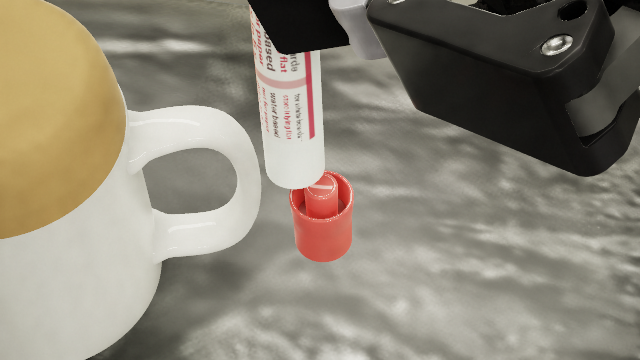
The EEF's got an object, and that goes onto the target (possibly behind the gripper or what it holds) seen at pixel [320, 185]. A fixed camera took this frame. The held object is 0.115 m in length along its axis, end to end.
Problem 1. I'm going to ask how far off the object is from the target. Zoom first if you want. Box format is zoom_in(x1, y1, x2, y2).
zoom_in(230, 100, 380, 250)
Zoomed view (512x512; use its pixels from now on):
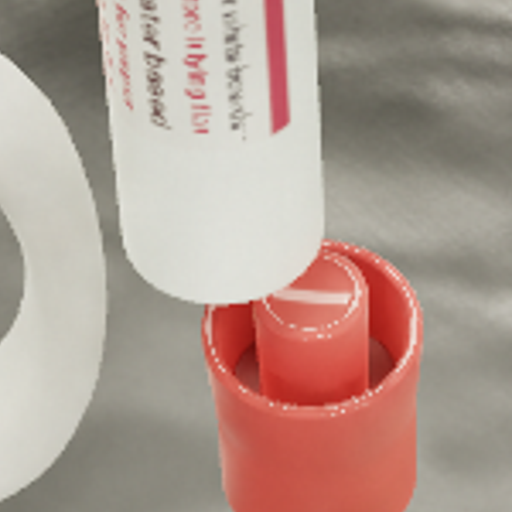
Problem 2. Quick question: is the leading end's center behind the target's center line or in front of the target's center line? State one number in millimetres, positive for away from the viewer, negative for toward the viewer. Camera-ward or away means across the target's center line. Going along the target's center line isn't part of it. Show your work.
Leading end at (223, 233), target at (310, 292)
Gap along the axis ≈ 1.3 mm
Pushed straight on, it lands at (224, 242)
Its miss has a component of 54.9 px away from the viewer
Scale that way ≈ 9.59 px/mm
Offset = 54.9 / 9.59 = 5.7 mm
So: 5.7
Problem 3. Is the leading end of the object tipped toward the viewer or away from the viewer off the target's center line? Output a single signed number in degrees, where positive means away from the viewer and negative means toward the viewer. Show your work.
If it were straight, the object would be seen about 37° from end-on
It's seen about 42° from end-on
Its upper end leans 42 - 37 = 5° away from the viewer, so its leading end points toward the viewer
So: -5
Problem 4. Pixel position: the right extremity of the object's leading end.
(324, 226)
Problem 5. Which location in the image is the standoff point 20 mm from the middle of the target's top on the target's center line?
(302, 144)
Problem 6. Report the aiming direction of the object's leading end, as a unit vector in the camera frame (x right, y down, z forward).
[0.04, 0.67, 0.74]
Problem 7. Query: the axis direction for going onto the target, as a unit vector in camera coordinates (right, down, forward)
[0.03, 0.60, 0.80]
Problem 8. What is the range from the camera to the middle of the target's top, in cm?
39.2 cm
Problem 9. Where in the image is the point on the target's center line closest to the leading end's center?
(310, 283)
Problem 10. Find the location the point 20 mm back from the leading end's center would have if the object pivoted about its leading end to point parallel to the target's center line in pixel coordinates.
(212, 83)
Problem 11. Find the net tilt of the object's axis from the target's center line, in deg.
5°
